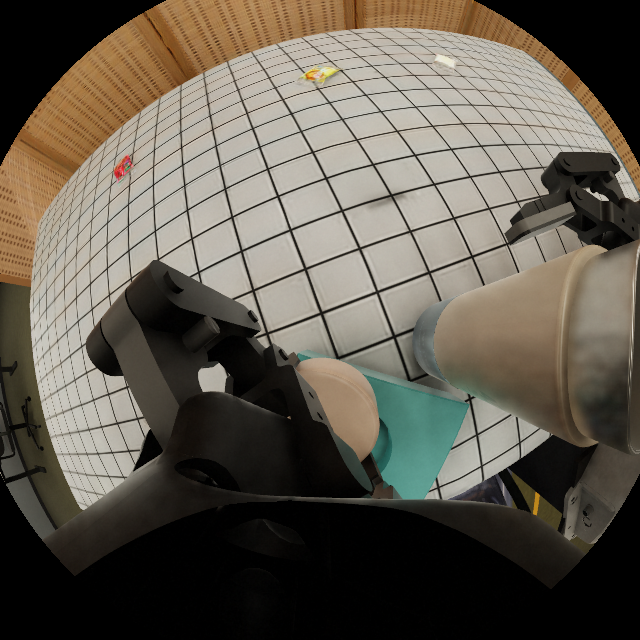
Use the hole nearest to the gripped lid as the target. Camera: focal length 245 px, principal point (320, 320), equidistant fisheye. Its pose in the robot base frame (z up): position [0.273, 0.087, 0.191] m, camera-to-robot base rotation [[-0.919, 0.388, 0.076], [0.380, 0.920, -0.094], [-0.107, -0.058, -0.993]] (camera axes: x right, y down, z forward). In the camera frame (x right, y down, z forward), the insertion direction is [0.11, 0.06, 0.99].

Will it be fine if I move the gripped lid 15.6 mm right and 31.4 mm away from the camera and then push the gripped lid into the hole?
Not yet. Swing the gripped lid's rear end 8 deg toward the camera, pivoting on its leading end. Then make that move, and guide it straight in.
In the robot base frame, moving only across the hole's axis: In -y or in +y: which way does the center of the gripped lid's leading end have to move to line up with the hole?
+y
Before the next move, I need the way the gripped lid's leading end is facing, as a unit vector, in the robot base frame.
[-0.09, -0.11, -0.99]
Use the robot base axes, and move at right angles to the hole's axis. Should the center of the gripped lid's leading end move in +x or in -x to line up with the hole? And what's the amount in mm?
+x, 1.8 mm
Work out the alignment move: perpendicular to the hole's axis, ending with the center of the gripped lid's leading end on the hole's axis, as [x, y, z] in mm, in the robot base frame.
[1.8, 35.0, 0.0]
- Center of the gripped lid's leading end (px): (323, 408)
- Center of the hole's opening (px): (342, 450)
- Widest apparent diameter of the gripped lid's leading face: 104 px
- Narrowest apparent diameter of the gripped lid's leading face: 92 px
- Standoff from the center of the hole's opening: 8.8 mm
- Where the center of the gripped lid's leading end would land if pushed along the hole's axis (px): (324, 404)
